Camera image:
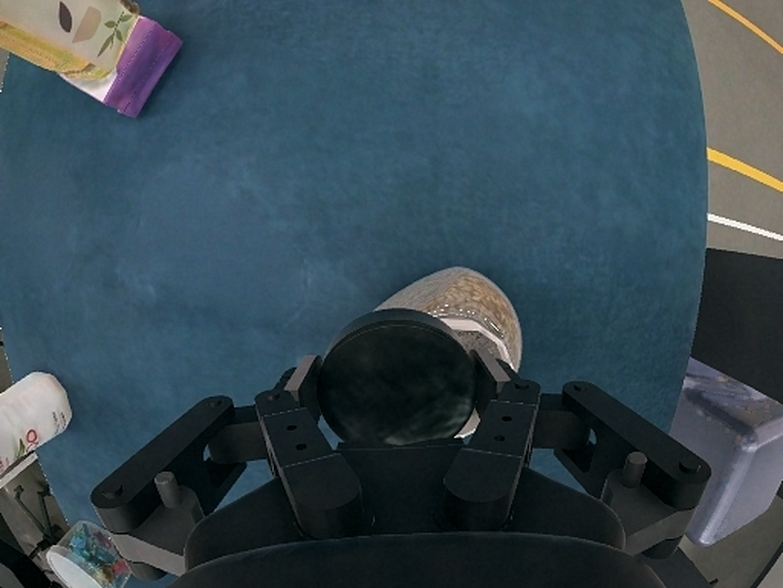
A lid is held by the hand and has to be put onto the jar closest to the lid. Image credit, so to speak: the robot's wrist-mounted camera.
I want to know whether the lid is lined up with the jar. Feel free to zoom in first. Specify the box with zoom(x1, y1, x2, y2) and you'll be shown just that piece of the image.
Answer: zoom(210, 138, 660, 588)
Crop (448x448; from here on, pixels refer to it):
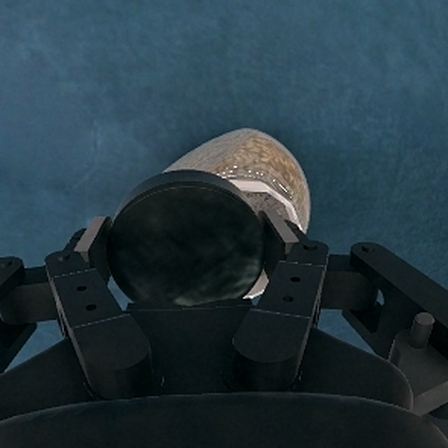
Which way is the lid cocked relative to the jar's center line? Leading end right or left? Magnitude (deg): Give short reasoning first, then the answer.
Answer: Leading end at (185, 240)
10 mm back along its center line: (186, 252)
If it were straight, that would be at (187, 250)
The difference has a component of 1.3 px left
At about 2.52 px/mm, that's 1.3 / 2.52 = 0.5 mm
Its tail end leans asin(0.5 / 10) = 3° that way, so its leading end points right
So: right, 3°
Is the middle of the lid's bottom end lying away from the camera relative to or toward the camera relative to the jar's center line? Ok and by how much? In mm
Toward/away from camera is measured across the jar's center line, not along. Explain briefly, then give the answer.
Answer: Leading end at (185, 240), jar at (244, 247)
Gap along the axis ≈ 5.8 mm
Pushed straight on, it lands at (185, 235)
Its miss has a component of 29.4 px toward the camera
Scale that way ≈ 2.04 px/mm
Offset = 29.4 / 2.04 = 14.4 mm
So: toward, 14.4 mm
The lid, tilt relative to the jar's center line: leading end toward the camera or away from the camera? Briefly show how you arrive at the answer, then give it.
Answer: Leading end at (185, 240)
10 mm back along its center line: (186, 252)
If it were straight, that would be at (187, 250)
The difference has a component of 1.9 px away from the camera
At about 2.27 px/mm, that's 1.9 / 2.27 = 0.8 mm
Its tail end leans asin(0.8 / 10) = 5° that way, so its leading end points toward the camera
So: toward
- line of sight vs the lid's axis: 29°
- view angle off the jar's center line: 28°
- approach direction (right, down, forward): [-0.04, -0.18, 0.98]
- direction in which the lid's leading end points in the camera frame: [-0.01, -0.28, 0.96]
